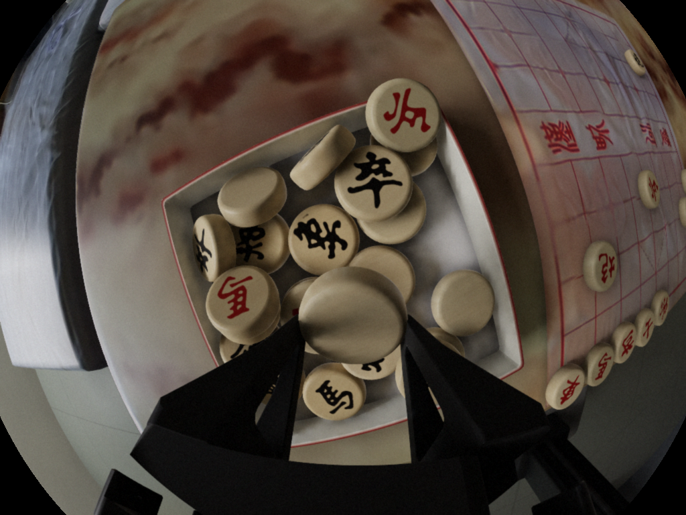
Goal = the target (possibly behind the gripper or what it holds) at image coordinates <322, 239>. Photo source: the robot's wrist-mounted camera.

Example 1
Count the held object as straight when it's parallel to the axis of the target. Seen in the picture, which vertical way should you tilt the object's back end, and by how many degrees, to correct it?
Up, 23.4°

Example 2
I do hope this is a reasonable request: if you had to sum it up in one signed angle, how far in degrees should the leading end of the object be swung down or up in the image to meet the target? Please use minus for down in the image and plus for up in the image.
-23.4°

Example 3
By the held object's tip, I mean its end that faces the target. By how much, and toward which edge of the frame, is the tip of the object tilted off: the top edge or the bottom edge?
23.4° toward the top edge

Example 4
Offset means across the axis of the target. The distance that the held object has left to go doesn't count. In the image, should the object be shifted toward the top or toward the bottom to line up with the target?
Toward the top

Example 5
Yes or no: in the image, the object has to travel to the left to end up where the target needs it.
Yes

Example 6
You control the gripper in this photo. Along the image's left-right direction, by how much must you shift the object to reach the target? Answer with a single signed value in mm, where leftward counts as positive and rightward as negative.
+21 mm
